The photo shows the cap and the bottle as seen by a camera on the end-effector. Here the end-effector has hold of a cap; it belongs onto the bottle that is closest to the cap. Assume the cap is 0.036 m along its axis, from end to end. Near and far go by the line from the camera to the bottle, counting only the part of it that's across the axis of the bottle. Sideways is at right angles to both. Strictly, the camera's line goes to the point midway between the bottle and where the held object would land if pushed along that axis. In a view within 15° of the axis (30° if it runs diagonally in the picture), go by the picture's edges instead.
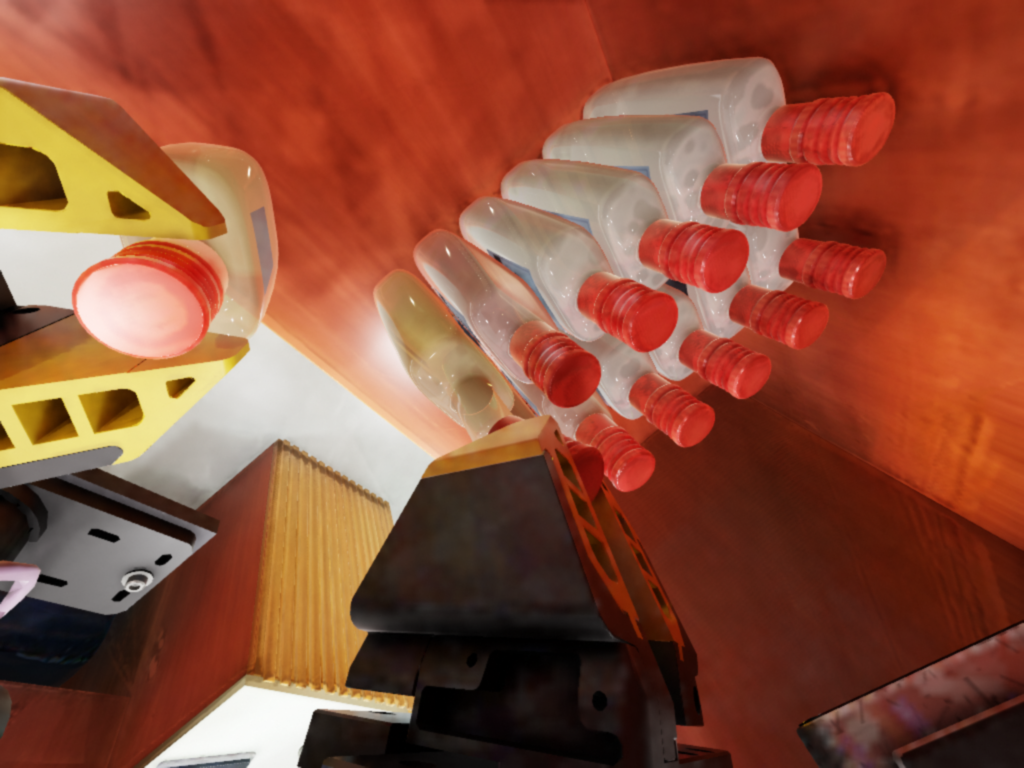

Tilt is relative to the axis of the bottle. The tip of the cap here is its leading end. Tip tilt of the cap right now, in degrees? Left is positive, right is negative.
+20.7°

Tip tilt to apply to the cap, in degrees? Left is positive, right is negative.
-20.7°
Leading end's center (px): [505, 442]
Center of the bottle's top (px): [498, 436]
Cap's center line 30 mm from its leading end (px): [567, 474]
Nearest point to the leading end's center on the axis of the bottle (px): [502, 442]
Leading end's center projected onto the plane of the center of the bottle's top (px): [501, 435]
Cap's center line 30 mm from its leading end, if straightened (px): [542, 497]
